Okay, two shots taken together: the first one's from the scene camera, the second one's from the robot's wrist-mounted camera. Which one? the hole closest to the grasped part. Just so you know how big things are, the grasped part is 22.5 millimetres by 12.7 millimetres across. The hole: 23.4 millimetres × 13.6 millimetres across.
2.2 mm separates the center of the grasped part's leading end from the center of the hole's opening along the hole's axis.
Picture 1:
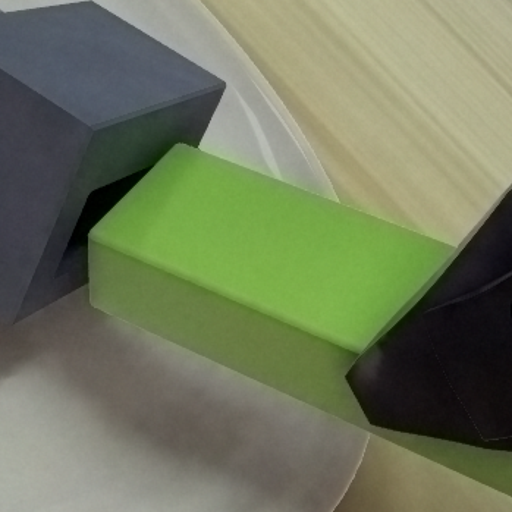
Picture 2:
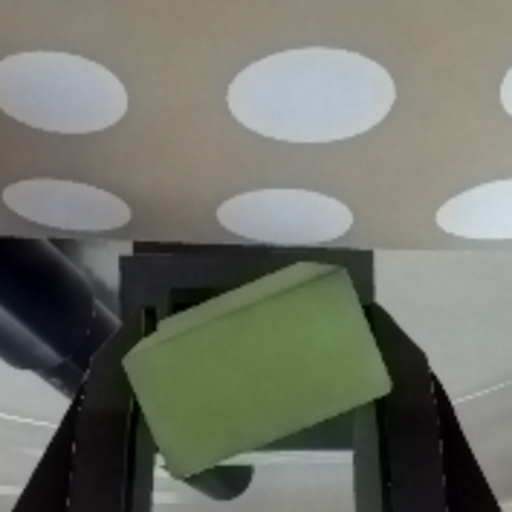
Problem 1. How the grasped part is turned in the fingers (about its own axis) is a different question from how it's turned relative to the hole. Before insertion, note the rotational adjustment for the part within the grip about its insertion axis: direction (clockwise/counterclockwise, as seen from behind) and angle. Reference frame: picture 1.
Clockwise, 22°

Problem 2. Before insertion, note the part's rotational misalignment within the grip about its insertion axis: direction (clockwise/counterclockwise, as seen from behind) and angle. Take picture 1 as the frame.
Counterclockwise, 22°

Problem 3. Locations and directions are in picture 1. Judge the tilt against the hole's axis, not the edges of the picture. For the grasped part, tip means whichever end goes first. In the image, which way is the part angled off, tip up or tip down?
Tip down
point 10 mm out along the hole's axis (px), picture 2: (251, 321)

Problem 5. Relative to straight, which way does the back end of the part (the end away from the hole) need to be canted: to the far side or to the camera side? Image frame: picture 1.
Far side

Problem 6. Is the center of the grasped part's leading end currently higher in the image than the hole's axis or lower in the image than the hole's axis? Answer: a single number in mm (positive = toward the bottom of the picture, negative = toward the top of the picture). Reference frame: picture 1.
-0.5

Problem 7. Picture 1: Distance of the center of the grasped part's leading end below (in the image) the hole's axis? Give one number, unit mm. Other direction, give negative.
-0.5
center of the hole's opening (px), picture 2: (250, 333)
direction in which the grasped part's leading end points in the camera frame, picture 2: [0.01, -0.14, 0.99]
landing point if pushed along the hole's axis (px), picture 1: (120, 212)
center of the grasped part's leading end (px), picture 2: (247, 332)
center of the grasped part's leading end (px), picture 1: (133, 220)
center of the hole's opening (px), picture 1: (117, 214)
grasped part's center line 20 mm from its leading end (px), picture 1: (268, 276)

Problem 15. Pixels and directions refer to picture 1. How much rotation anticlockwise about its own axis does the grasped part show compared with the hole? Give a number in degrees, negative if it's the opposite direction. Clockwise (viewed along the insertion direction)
22

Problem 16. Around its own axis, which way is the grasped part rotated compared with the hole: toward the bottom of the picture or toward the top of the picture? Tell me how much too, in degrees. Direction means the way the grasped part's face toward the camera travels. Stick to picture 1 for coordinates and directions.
22° down
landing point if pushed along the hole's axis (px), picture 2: (247, 335)
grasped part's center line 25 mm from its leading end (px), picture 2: (250, 343)

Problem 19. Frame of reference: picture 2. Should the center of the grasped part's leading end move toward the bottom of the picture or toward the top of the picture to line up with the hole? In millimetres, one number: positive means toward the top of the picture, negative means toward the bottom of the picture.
0.3
